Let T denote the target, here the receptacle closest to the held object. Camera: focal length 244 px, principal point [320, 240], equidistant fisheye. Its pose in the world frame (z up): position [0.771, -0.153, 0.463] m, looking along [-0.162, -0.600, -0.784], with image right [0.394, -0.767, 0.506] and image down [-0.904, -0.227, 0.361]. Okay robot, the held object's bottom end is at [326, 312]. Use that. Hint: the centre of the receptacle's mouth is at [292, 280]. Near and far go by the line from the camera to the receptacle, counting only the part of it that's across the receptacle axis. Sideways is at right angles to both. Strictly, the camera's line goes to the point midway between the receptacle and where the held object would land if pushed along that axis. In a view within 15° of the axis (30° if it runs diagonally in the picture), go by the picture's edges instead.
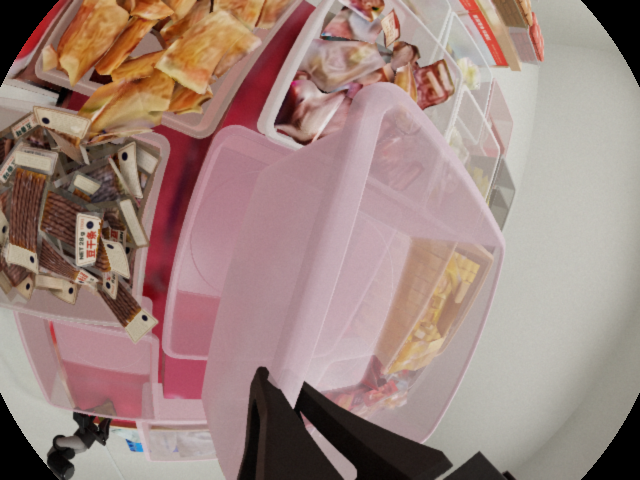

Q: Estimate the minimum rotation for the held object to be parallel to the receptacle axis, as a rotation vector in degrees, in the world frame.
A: [0, -12, 0]
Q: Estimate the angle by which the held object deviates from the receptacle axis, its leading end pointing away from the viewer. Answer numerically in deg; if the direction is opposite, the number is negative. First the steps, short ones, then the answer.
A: Leading end at [326, 312]
50 mm back along its center line: [355, 330]
If it were straight, that would be at [351, 338]
The difference has a component of 2.8 px toward the viewer
At about 0.48 px/mm, that's 2.8 / 0.48 = 5.8 mm
Its tail end leans asin(5.8 / 50) = 7° that way, so its leading end points away from the viewer
Answer: +7
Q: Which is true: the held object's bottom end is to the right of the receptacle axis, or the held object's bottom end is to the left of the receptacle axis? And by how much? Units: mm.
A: right, 5.1 mm
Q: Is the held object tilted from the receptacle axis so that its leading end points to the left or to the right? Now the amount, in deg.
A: left, 10 degrees
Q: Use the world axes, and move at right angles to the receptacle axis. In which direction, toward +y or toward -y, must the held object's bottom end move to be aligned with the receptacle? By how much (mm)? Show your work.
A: Move to the right ≈ -5.1 mm, along [0.84, -0.54, 0.00]
Move away from the viewer ≈ -19.8 mm, along [-0.54, -0.84, 0.00]
y: -5.1 × -0.54 + -19.8 × -0.84 = 19.4 mm
Answer: +y, 19.4 mm
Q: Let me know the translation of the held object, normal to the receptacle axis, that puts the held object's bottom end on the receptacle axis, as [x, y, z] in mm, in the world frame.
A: [6.3, 19.5, 0.0]
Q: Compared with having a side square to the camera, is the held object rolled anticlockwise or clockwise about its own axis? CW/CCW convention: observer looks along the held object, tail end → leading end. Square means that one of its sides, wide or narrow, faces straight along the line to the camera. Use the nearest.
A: anticlockwise
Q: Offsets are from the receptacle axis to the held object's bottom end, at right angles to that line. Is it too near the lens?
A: No
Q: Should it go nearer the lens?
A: Yes
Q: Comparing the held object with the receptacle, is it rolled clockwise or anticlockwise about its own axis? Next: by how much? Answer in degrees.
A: clockwise, 2 degrees
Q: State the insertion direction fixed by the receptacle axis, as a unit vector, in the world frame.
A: [0.00, 0.00, -1.00]
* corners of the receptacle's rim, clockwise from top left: [227, 130], [399, 214], [329, 353], [167, 352]
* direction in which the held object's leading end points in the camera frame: [-0.58, -0.16, 0.80]
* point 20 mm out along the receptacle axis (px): [299, 288]
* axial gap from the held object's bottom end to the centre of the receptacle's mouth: 61.7 mm
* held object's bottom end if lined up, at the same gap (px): [315, 307]
